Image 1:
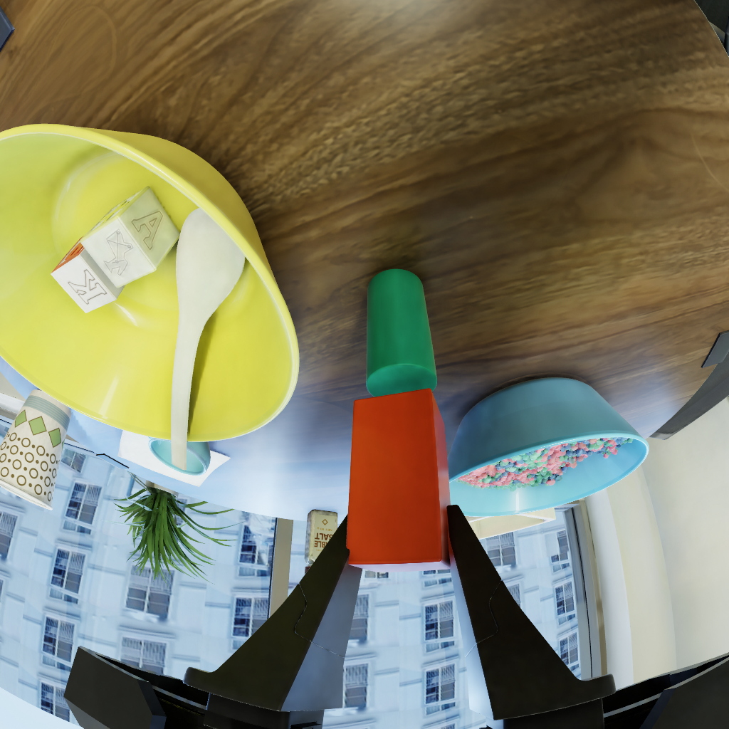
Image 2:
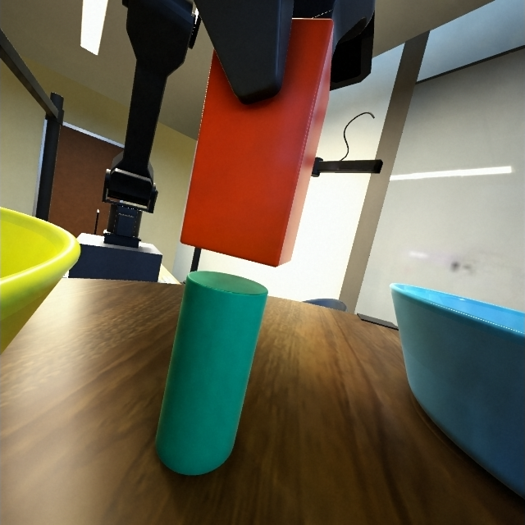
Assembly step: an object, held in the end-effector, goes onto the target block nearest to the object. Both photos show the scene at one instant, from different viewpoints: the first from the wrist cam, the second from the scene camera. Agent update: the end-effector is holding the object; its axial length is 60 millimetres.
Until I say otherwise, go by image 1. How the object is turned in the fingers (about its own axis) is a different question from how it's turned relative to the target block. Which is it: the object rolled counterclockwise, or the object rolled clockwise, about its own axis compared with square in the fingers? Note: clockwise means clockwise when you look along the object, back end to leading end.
Counterclockwise
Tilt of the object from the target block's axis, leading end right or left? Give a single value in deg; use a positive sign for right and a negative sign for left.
0
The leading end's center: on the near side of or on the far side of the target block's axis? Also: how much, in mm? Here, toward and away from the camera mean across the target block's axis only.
Far side, 3.2 mm
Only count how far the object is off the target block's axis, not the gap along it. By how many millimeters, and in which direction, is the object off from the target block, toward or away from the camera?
3.2 mm away from the camera
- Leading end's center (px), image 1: (401, 412)
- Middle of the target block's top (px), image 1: (401, 385)
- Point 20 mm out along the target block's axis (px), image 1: (403, 430)
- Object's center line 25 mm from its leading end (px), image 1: (403, 472)
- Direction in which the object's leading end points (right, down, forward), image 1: [0.03, -0.80, 0.60]
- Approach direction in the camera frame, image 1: [0.02, -0.80, 0.61]
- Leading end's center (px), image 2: (242, 254)
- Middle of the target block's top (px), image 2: (229, 281)
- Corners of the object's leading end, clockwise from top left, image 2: (178, 243), (219, 244), (290, 262), (278, 269)
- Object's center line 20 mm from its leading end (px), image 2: (255, 193)
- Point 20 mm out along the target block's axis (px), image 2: (241, 223)
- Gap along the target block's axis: 10.4 mm
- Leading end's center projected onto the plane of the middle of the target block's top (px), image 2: (236, 283)
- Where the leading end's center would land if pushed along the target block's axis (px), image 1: (400, 390)
